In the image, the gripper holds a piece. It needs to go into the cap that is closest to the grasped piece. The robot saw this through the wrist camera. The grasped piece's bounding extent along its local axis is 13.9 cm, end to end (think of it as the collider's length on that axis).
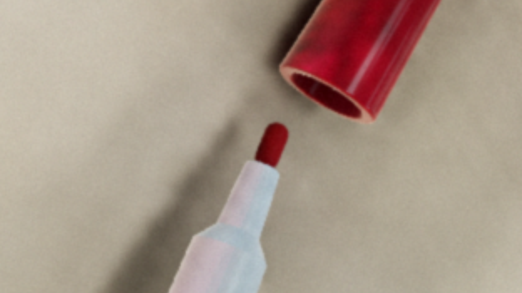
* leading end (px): (280, 124)
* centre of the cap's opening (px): (325, 96)
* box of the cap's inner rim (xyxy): [291, 73, 361, 117]
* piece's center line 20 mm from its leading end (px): (229, 251)
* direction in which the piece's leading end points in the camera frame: [0.37, -0.90, 0.22]
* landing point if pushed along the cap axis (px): (309, 75)
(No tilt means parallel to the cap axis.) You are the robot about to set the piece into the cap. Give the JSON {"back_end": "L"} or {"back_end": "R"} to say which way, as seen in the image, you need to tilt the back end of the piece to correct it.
{"back_end": "L"}
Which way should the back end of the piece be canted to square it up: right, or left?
It should be canted left.
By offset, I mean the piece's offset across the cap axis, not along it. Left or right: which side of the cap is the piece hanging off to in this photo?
left
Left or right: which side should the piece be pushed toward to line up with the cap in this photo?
right
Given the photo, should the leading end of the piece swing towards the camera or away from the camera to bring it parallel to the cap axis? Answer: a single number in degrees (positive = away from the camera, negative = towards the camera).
-9.8
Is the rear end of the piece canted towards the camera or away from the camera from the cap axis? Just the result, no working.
towards
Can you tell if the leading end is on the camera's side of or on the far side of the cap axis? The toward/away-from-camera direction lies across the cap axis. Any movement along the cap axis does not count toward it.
camera's side
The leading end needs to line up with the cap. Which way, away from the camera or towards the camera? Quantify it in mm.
away, 6 mm
